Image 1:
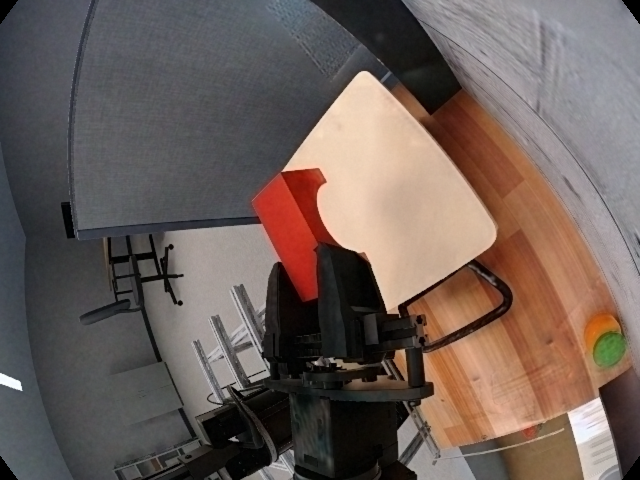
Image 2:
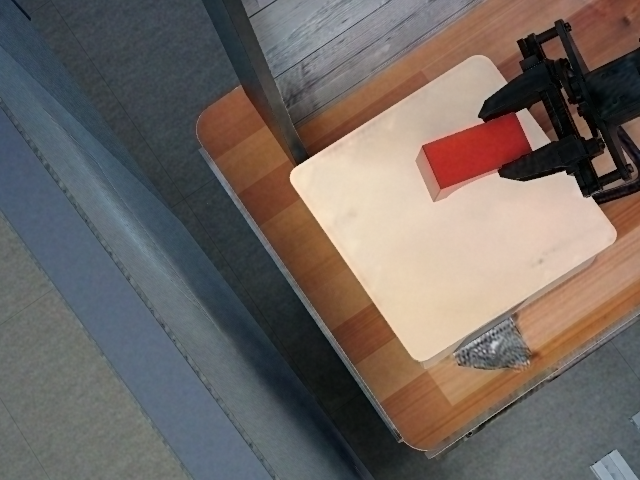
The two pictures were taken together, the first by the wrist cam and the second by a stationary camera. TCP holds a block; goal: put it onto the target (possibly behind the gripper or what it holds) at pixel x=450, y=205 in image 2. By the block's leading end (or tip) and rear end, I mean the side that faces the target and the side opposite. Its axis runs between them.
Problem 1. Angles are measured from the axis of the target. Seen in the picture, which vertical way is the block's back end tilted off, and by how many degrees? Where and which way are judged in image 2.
Up, 3.4°

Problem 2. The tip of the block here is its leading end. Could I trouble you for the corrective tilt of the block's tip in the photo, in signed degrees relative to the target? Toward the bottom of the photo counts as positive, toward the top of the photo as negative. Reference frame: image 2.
-3.4°

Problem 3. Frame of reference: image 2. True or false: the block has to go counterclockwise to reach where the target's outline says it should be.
True.

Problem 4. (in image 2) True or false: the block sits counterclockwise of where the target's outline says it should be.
False.

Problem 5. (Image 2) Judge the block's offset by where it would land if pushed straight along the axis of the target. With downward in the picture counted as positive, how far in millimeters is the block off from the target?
-14.9 mm

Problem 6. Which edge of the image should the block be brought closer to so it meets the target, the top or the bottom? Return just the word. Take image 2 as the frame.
bottom

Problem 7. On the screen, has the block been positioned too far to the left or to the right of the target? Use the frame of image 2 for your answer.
It has been positioned too far to the right.

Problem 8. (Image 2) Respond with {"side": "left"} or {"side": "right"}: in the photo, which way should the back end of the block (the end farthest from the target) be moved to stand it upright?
{"side": "left"}

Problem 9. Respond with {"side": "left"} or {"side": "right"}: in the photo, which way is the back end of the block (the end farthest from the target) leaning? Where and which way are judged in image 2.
{"side": "right"}
